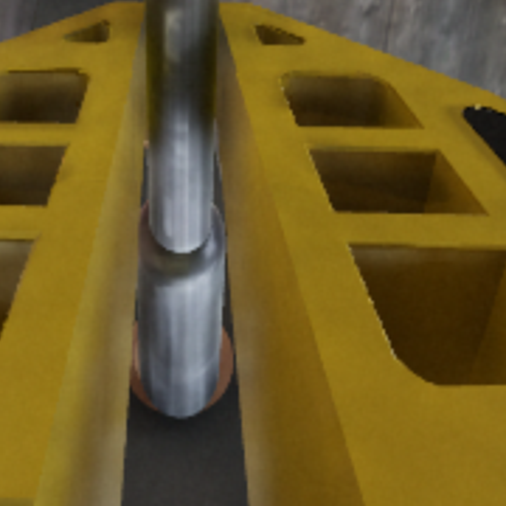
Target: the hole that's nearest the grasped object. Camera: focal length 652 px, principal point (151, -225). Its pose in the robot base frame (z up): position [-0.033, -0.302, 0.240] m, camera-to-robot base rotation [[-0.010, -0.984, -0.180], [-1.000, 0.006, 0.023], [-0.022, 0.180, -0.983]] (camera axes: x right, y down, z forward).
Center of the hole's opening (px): (178, 354)
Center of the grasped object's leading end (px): (179, 369)
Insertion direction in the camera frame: [0.01, 0.98, 0.18]
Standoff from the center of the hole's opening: 2 mm
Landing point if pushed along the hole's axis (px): (179, 379)
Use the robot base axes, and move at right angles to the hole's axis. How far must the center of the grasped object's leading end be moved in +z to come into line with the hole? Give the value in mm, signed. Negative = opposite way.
-4
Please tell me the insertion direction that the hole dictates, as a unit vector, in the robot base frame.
[-1.00, 0.00, 0.00]
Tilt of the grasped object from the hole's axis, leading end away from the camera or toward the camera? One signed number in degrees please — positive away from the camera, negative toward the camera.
13
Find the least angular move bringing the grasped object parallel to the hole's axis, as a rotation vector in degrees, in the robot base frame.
[0, 13, -1]
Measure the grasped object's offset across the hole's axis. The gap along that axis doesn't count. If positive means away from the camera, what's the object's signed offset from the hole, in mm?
-4 mm
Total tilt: 13 degrees
